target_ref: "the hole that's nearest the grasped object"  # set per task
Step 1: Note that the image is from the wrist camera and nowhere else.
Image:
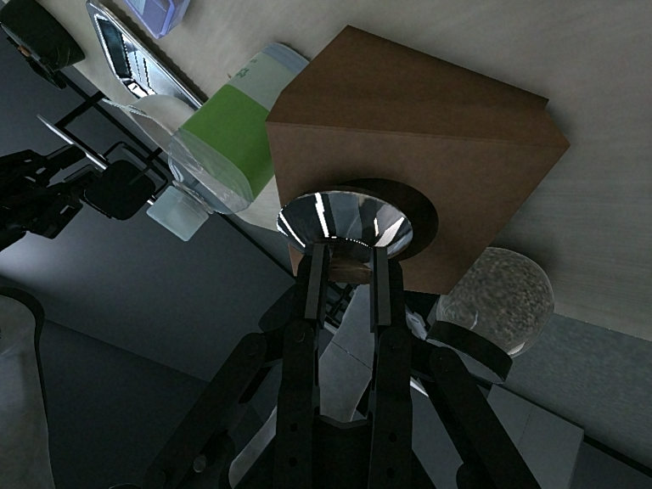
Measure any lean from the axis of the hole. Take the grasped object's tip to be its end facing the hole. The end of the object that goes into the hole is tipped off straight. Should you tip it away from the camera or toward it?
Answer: away
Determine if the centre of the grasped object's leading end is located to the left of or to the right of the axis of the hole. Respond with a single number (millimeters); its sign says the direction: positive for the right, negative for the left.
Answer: -16
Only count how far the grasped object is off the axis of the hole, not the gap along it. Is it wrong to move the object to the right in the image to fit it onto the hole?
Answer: No
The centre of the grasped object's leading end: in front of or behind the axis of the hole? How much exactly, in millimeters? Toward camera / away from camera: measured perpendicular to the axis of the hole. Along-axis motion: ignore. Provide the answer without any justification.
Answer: in front, 9 mm
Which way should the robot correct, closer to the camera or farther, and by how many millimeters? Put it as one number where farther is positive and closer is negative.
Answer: +9 mm
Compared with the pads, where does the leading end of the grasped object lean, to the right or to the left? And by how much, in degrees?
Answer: right, 3°
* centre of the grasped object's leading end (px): (344, 224)
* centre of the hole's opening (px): (370, 229)
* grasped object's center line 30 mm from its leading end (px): (338, 270)
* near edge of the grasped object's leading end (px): (344, 185)
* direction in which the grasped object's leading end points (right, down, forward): [0.13, -0.87, 0.47]
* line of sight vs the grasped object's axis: 57°
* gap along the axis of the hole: 6 mm
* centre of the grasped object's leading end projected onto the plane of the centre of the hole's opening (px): (345, 217)
